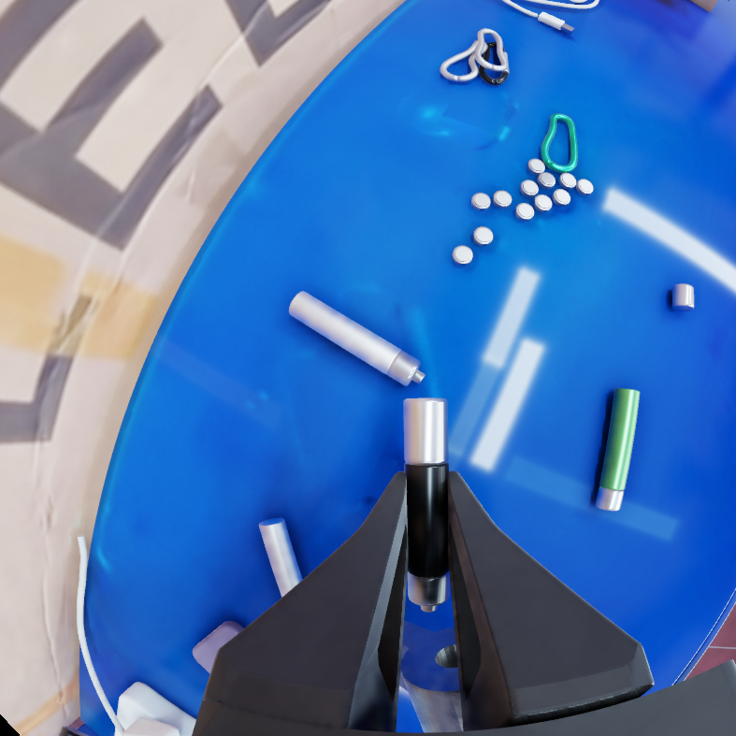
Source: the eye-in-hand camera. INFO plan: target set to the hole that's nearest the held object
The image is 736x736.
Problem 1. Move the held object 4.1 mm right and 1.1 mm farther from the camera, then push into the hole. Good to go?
Not yet. Tilt the held object's tail end 12 degrees left, pivoting on its leading end. Then make that move, and guide it straight in.
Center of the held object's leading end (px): [429, 608]
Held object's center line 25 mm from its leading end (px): [427, 536]
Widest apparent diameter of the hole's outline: 41 px
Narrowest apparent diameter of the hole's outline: 23 px
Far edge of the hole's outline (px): [452, 644]
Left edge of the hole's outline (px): [435, 660]
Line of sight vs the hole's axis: 52 degrees
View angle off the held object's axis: 60 degrees
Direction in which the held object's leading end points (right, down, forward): [0.02, 0.99, -0.14]
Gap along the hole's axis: 22.1 mm
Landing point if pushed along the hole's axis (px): [443, 660]
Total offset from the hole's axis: 4.2 mm
